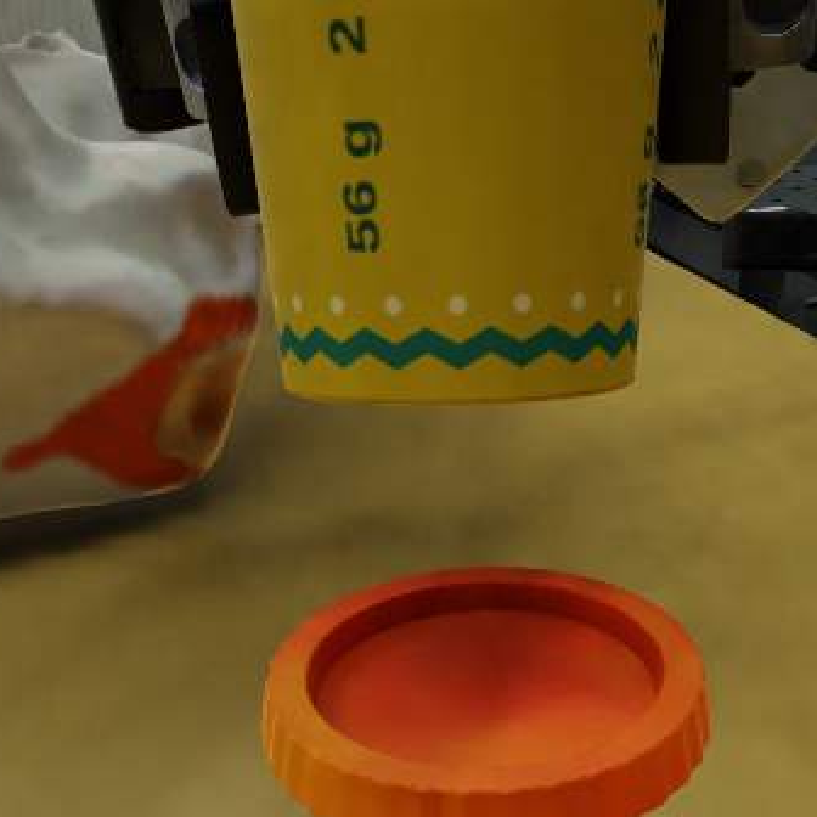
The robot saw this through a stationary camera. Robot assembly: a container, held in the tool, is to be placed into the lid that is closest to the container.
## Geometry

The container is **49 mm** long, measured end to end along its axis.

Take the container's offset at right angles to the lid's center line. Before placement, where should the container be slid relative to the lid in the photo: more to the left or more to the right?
It should be slid more to the right.

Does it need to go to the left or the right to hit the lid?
right

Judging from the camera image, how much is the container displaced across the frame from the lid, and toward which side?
1.6 mm toward the left

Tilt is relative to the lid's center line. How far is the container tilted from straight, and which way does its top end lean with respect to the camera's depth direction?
12 degrees, top end away from the camera

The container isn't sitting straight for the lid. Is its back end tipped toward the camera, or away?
Away
